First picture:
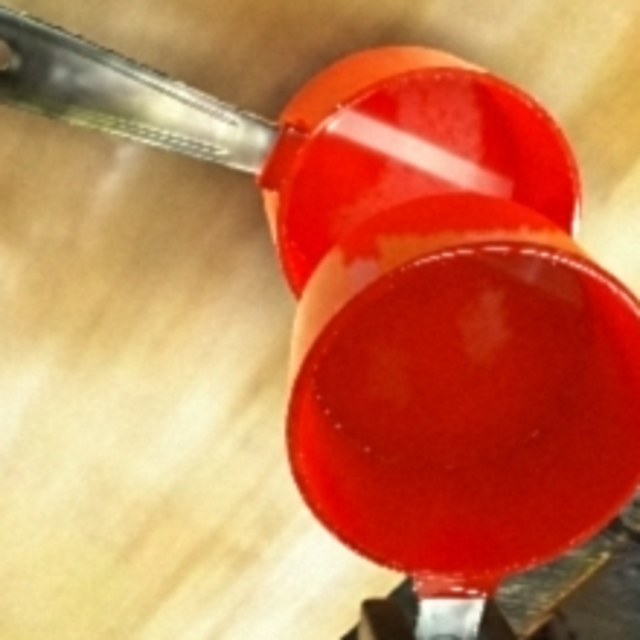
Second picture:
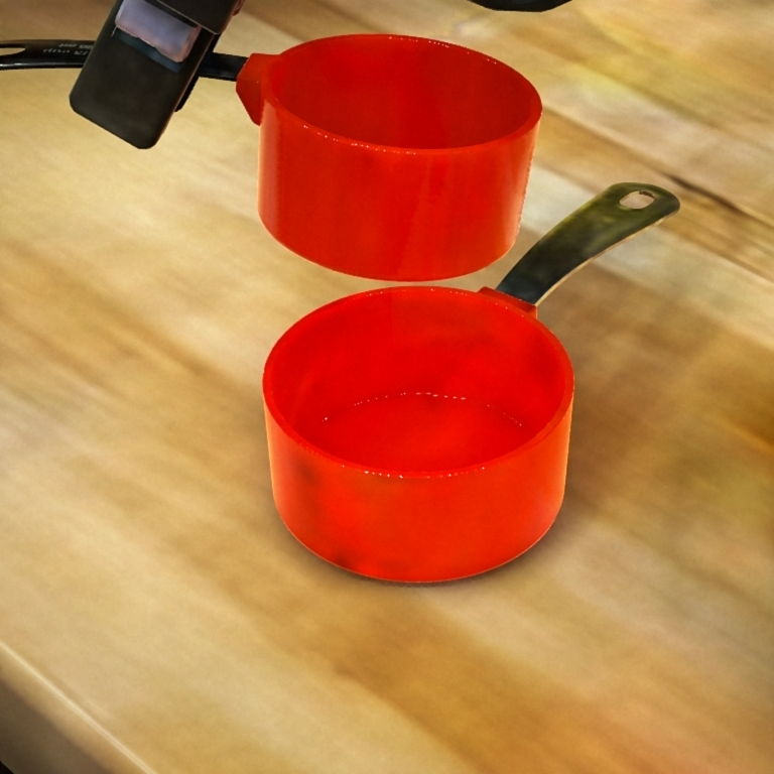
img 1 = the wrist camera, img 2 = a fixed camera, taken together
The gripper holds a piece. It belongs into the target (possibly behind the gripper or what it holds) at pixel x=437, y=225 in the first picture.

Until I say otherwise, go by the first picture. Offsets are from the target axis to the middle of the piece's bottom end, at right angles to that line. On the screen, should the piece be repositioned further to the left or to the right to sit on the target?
It should be repositioned further to the right.
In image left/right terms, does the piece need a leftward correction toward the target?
No
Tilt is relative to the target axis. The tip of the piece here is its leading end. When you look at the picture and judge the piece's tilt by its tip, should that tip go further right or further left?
The tip should go further left.
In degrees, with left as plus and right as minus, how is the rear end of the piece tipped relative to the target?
+8°
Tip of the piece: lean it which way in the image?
Left
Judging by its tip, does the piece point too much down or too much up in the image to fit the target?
down
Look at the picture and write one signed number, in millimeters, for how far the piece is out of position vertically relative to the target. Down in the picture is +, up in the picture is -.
+8 mm
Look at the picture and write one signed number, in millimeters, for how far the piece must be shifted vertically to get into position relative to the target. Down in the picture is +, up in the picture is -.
-8 mm
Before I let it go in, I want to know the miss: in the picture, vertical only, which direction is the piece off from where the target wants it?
Down
